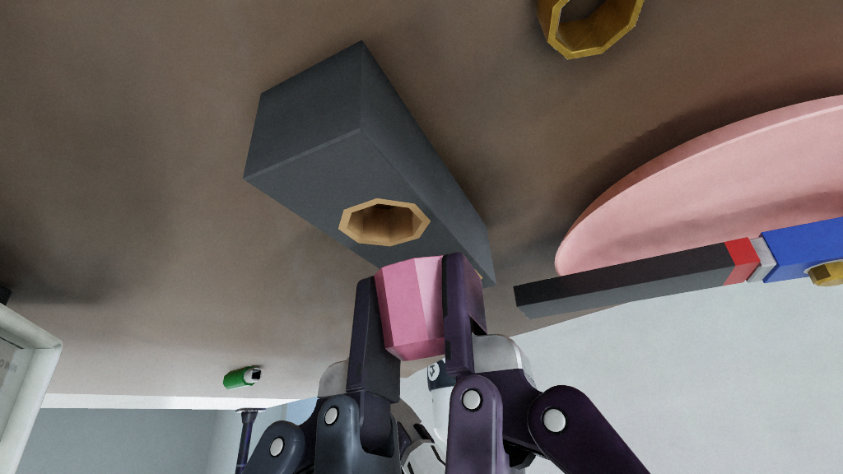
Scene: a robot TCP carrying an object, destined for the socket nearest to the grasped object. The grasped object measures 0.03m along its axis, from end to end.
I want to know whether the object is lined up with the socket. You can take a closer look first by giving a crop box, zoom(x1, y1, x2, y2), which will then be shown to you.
zoom(300, 70, 620, 390)
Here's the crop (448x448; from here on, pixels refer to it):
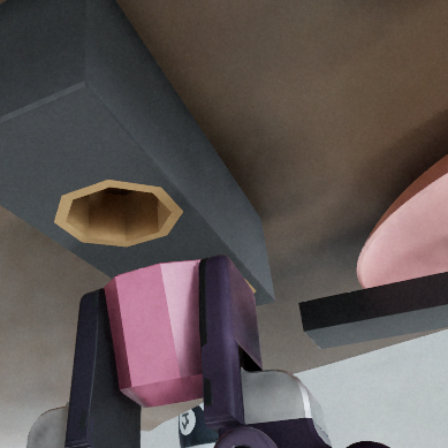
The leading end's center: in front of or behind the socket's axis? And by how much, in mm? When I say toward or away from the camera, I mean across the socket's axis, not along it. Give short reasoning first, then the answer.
Leading end at [162, 276], socket at [118, 216]
Gap along the axis ≈ 26.5 mm
Pushed straight in, it lands at [157, 188]
Its miss has a component of 27.2 px toward the viewer
Scale that way ≈ 1.88 px/mm
Offset = 27.2 / 1.88 = 14.5 mm
Answer: 14.5 mm in front
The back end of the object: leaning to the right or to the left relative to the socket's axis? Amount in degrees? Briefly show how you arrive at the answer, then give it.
Leading end at [162, 276]
30 mm back along its center line: [184, 400]
If it were straight, that would be at [170, 399]
The difference has a component of 16.0 px to the right
At about 4.37 px/mm, that's 16.0 / 4.37 = 3.7 mm
Its back end leans asin(3.7 / 30) = 7° that way, so its leading end points to the left
Answer: 7° right
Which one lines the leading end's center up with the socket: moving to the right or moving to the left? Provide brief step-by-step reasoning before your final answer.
Leading end at [162, 276], socket at [118, 216]
Gap along the axis ≈ 26.5 mm
Pushed straight in, it lands at [157, 188]
Its miss has a component of 39.8 px to the right
Scale that way ≈ 3.49 px/mm
Offset = 39.8 / 3.49 = 11.4 mm
Answer: Left
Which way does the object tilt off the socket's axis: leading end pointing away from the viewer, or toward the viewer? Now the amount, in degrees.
12° toward
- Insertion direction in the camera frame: [-0.06, -0.87, 0.48]
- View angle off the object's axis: 78°
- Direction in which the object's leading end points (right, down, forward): [-0.18, -0.95, 0.28]
